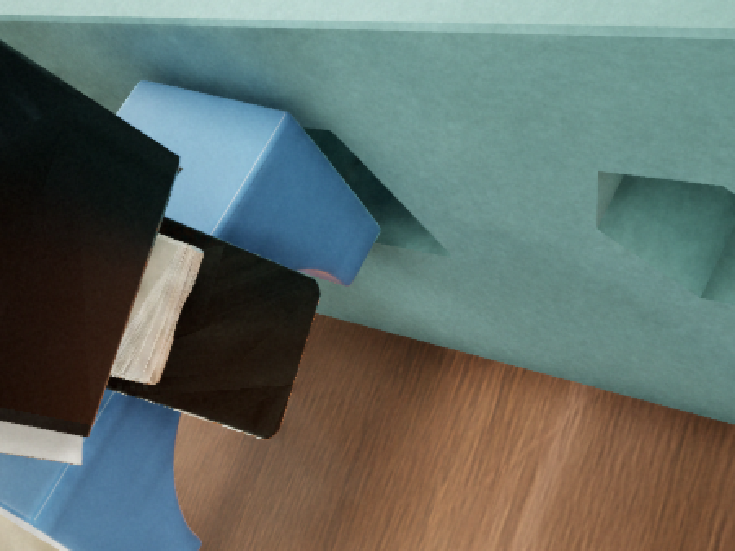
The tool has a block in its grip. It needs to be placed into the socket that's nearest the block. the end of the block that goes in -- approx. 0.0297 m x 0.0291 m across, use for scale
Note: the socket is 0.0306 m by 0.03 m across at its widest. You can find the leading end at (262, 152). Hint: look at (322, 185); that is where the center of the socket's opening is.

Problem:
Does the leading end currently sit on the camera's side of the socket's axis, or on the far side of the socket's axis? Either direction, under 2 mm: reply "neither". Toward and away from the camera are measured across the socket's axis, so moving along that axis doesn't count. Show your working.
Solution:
Leading end at (262, 152), socket at (322, 185)
Gap along the axis ≈ 1.4 mm
Pushed straight in, it lands at (266, 144)
Its miss has a component of 6.2 px towards the camera
Scale that way ≈ 2.25 px/mm
Offset = 6.2 / 2.25 = 2.8 mm
Answer: camera's side
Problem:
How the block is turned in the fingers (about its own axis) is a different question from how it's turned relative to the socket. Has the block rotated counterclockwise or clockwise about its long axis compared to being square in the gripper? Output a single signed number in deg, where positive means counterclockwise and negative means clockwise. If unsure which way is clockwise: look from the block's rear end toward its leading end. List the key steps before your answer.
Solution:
Across its leading end, its midline runs from (190, 134) to (340, 172)
Square in the fingers, that would run from (201, 145) to (330, 161)
So it's rolled about 11° clockwise
Answer: -11
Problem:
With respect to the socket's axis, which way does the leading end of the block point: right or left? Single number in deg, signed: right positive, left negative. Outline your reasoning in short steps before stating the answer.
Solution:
Leading end at (262, 152)
50 mm back along its center line: (74, 461)
If it were straight, that would be at (73, 460)
The difference has a component of 1.5 px right
At about 7.62 px/mm, that's 1.5 / 7.62 = 0.2 mm
Its rear end leans asin(0.2 / 50) = 0° that way
Answer: 0
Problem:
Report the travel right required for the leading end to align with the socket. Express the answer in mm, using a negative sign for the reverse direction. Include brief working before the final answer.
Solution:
Leading end at (262, 152), socket at (322, 185)
Gap along the axis ≈ 1.4 mm
Pushed straight in, it lands at (266, 144)
Its miss has a component of 68.1 px left
Scale that way ≈ 6.97 px/mm
Offset = 68.1 / 6.97 = 9.8 mm
Answer: 9.8
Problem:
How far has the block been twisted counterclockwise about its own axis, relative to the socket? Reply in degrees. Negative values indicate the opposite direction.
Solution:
-10
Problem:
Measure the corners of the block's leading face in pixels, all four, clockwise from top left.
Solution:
(139, 76), (291, 109), (384, 229), (237, 187)
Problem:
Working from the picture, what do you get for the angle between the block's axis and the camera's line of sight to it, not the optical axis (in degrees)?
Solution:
71°
